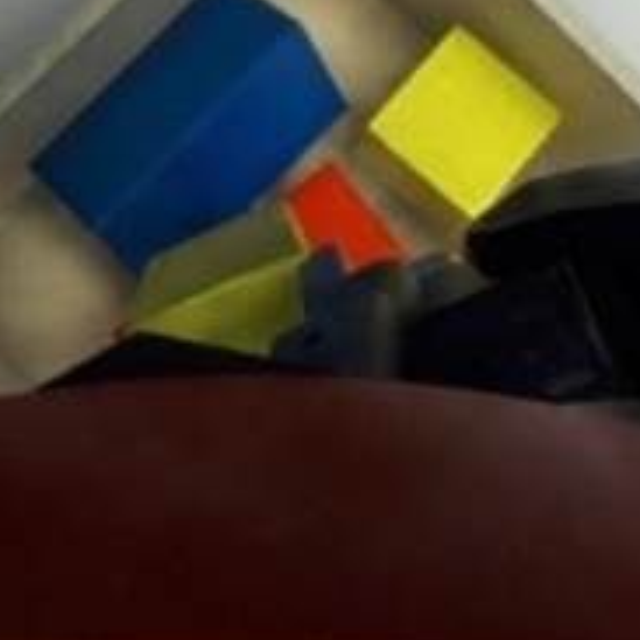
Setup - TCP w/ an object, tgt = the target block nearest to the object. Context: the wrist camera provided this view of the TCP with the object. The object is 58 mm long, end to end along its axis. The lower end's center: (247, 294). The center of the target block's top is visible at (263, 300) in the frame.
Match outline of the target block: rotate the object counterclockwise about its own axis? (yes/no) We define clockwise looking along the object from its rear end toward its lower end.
Yes
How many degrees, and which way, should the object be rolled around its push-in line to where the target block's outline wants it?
13° counterclockwise.
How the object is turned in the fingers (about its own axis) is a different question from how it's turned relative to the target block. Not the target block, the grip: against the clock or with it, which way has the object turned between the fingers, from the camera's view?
with
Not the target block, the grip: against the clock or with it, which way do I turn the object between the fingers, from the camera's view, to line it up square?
against
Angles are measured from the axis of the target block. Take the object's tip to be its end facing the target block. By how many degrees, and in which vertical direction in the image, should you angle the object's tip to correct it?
16° down
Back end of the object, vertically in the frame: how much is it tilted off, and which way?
16°, down
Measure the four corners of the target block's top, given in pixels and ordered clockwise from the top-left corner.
(108, 333), (330, 158), (418, 268), (196, 444)
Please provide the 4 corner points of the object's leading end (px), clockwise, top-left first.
(146, 259), (284, 193), (347, 329), (212, 391)
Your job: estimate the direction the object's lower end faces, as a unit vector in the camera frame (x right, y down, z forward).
[0.01, -0.24, 0.97]
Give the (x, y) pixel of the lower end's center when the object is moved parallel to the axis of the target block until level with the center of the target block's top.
(247, 301)
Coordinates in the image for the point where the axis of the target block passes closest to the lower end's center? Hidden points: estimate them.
(265, 294)
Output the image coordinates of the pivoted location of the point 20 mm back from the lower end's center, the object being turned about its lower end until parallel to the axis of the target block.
(248, 285)
